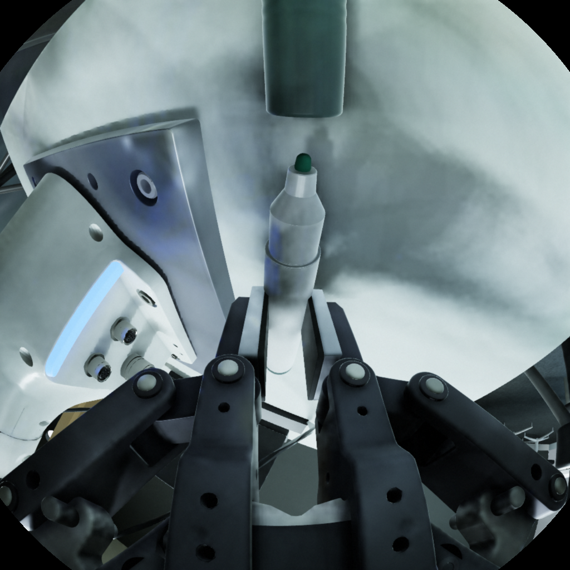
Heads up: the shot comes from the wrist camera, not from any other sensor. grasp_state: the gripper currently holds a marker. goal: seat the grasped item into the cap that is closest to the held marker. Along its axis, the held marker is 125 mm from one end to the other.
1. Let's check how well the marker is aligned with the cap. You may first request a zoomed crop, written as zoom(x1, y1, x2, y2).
zoom(220, 40, 410, 230)
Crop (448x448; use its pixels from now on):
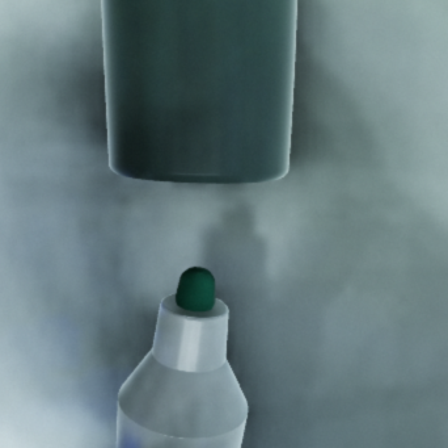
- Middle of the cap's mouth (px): (198, 168)
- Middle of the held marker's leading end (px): (199, 268)
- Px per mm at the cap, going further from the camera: 1.5
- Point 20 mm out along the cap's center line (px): (195, 343)

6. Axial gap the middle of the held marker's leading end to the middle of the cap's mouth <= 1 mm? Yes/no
No
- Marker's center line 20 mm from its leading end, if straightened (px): (194, 429)
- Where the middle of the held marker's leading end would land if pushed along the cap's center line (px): (200, 172)

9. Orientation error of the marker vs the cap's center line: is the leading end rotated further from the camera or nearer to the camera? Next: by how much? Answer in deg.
0°

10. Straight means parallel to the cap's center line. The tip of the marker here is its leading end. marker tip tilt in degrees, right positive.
5

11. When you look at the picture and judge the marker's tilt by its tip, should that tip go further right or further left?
The tip should go further left.

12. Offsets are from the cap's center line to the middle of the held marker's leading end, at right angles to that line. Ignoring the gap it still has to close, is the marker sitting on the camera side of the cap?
Yes

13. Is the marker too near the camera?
Yes
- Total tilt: 5°
